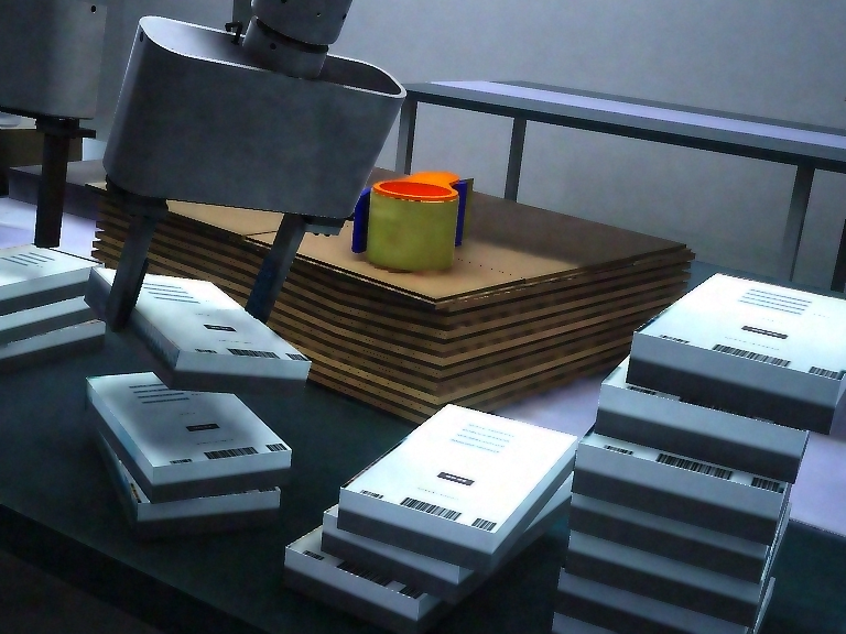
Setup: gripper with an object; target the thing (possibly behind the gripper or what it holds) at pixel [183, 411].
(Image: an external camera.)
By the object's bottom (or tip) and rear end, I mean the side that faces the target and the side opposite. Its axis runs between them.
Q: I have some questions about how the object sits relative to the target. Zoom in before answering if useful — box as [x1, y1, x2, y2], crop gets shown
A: [0, 100, 390, 490]
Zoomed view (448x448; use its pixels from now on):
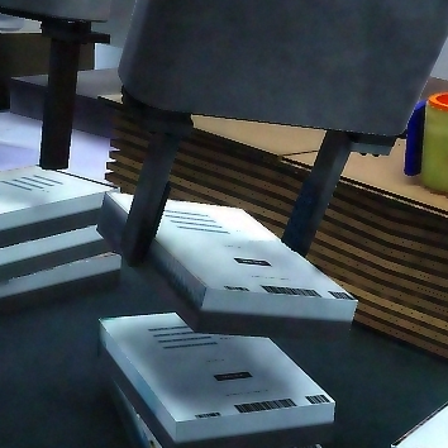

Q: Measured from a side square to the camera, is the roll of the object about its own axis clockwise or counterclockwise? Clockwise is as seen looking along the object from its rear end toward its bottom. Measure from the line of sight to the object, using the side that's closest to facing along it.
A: Counterclockwise

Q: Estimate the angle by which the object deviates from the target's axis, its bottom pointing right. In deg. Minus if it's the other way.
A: -11

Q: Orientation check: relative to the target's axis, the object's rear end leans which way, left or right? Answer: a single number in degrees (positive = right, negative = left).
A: 11

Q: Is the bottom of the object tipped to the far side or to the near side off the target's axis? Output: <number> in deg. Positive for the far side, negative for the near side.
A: -1

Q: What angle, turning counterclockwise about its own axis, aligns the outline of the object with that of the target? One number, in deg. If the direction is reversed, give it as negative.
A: -4

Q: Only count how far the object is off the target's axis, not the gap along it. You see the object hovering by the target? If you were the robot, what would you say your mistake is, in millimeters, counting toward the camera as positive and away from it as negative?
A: +3.4 mm

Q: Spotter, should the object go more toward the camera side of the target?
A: No

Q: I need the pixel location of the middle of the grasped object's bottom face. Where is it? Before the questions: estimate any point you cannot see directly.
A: [215, 283]

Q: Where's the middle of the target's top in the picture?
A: [210, 357]

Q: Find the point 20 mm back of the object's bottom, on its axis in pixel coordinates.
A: [224, 250]

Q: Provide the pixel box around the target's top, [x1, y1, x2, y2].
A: [97, 306, 336, 421]

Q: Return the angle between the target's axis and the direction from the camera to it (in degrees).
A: 68 deg

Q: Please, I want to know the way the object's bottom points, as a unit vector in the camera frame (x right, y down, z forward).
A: [-0.28, 0.93, 0.22]

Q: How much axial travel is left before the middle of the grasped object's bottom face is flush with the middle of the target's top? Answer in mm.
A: 45.7 mm

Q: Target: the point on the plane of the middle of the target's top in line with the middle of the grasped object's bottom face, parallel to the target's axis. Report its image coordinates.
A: [212, 360]

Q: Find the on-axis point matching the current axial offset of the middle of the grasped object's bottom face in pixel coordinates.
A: [213, 281]
